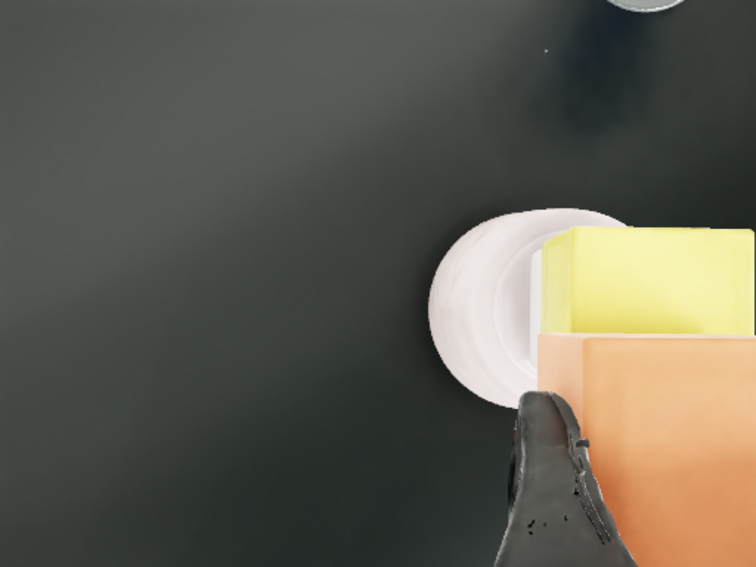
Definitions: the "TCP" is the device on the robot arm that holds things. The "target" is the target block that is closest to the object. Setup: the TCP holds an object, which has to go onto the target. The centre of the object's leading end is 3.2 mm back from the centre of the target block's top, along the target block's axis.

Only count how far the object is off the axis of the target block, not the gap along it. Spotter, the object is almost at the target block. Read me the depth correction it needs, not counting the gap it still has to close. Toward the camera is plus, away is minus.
-1.7 mm
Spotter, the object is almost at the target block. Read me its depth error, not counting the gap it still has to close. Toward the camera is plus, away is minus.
+1.7 mm
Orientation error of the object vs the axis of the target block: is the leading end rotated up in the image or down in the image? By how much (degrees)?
Down, 1°
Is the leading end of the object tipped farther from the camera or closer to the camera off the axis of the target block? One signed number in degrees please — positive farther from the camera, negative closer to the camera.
-1
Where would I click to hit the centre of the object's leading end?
(631, 428)
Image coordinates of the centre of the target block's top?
(663, 318)
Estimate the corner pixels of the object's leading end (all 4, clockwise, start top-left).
(535, 332), (726, 334), (729, 526), (536, 523)
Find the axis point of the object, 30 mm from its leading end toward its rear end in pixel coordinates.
(697, 460)
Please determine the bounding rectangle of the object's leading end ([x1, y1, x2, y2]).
[535, 332, 729, 526]
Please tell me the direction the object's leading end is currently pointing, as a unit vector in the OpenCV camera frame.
[0.04, 0.05, 1.00]
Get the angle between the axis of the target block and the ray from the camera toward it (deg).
19°
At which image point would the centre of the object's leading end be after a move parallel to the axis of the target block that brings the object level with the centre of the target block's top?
(626, 425)
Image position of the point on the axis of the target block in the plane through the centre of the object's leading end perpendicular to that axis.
(668, 318)
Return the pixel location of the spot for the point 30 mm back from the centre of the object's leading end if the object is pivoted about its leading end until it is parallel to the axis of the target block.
(694, 462)
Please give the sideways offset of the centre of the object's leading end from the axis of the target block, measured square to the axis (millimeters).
21.4 mm
